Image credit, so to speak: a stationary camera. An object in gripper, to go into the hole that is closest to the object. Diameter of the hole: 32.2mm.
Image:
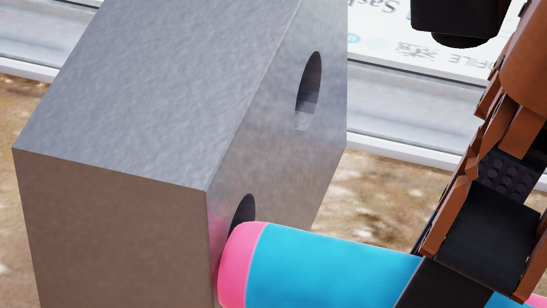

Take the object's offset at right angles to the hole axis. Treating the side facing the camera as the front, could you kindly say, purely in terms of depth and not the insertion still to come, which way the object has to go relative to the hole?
Toward the back

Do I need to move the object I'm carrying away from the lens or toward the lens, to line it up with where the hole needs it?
I need to move it away from the lens.

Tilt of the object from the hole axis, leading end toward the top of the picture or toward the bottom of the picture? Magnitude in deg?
1° down

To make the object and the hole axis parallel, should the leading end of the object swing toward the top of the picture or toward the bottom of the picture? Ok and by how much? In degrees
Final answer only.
1° up

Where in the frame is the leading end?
(228, 264)

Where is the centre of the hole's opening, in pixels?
(239, 241)

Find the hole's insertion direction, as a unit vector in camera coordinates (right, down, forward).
[-0.95, -0.21, 0.24]

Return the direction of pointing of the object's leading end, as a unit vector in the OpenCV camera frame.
[-0.96, -0.19, 0.22]

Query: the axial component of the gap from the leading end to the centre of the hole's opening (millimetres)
2.3

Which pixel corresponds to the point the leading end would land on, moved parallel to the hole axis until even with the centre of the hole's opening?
(221, 262)

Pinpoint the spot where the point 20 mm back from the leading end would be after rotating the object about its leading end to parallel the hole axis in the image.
(287, 278)

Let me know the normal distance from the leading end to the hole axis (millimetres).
17.6
